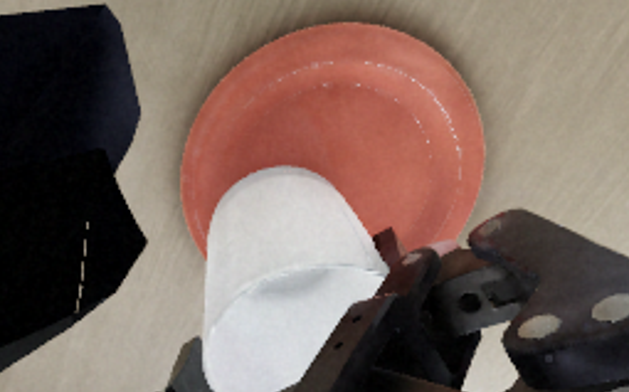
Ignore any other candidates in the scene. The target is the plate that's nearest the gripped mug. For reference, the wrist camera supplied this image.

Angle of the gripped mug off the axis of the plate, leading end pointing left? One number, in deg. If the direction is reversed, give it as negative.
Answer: 1

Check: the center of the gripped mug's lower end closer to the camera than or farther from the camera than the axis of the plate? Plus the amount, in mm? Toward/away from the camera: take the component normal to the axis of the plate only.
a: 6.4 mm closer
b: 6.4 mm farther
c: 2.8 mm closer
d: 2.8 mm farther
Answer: b

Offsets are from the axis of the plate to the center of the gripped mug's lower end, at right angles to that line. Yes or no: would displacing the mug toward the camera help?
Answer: Yes

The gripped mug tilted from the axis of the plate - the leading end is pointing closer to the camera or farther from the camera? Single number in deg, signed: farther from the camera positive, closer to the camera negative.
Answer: -1

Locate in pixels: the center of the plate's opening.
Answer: (334, 196)

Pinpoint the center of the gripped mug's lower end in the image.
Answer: (278, 232)

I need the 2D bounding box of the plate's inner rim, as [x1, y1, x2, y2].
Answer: [209, 63, 459, 298]

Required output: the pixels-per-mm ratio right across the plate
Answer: 2.3

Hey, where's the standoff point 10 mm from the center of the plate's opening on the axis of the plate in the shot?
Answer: (338, 206)

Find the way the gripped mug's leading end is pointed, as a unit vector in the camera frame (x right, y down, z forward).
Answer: [-0.07, -0.59, 0.80]

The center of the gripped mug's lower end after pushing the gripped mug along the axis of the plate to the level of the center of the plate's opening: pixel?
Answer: (277, 228)

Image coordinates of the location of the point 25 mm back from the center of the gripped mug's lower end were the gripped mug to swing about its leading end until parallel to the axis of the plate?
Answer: (284, 260)

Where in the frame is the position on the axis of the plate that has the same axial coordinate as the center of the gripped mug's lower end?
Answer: (335, 200)
